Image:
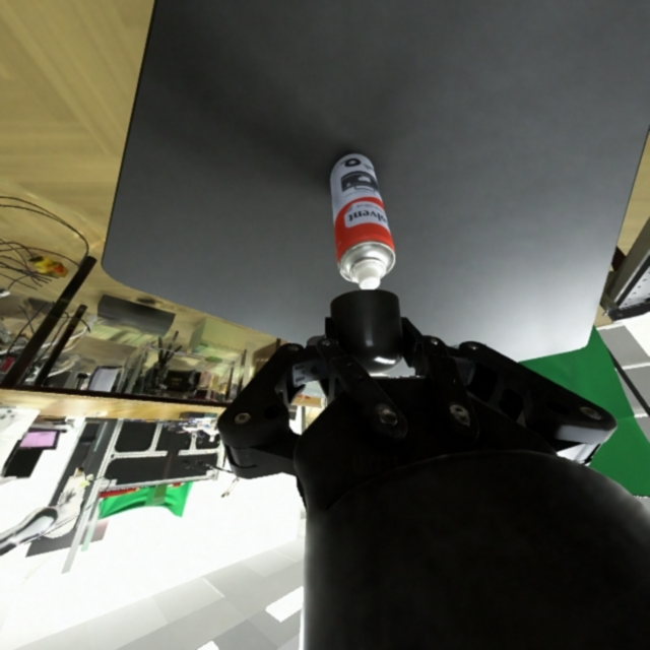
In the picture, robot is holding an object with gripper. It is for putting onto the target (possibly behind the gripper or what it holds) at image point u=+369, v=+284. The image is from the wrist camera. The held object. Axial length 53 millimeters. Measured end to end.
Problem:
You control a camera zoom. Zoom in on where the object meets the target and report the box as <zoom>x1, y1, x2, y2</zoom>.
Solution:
<zoom>300, 240, 440, 380</zoom>
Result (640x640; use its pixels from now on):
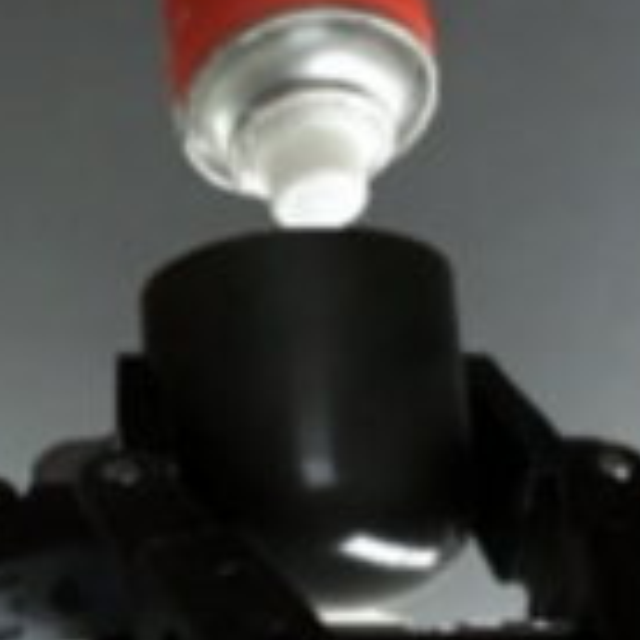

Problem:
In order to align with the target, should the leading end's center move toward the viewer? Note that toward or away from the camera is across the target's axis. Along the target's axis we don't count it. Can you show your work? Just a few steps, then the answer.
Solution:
Leading end at (292, 294), target at (319, 205)
Gap along the axis ≈ 23.1 mm
Pushed straight on, it lands at (277, 188)
Its miss has a component of 24.7 px toward the viewer
Scale that way ≈ 3.41 px/mm
Offset = 24.7 / 3.41 = 7.2 mm
So: No

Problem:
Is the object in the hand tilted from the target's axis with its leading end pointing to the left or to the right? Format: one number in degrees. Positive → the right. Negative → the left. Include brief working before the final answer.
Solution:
Leading end at (292, 294)
50 mm back along its center line: (313, 592)
If it were straight, that would be at (333, 578)
The difference has a component of 23.6 px to the left
At about 6.73 px/mm, that's 23.6 / 6.73 = 3.5 mm
Its tail end leans asin(3.5 / 50) = 4° that way, so its leading end points to the right
So: +4

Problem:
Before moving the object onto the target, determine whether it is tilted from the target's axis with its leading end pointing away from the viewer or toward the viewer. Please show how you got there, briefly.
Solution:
If it were straight, the object would be seen about 57° from end-on
It's seen about 68° from end-on
Its tail end leans 68 - 57 = 11° away from the viewer, so its leading end points toward the viewer
So: Toward

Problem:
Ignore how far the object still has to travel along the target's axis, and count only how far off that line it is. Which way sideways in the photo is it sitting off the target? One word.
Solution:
left

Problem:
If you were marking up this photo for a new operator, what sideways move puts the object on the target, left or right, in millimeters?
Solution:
Right, 7.0 mm
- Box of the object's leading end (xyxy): [140, 224, 452, 346]
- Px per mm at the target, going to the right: 5.5
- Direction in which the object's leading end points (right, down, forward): [-0.01, -0.95, 0.30]
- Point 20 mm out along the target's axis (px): (334, 295)
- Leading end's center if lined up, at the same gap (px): (337, 309)
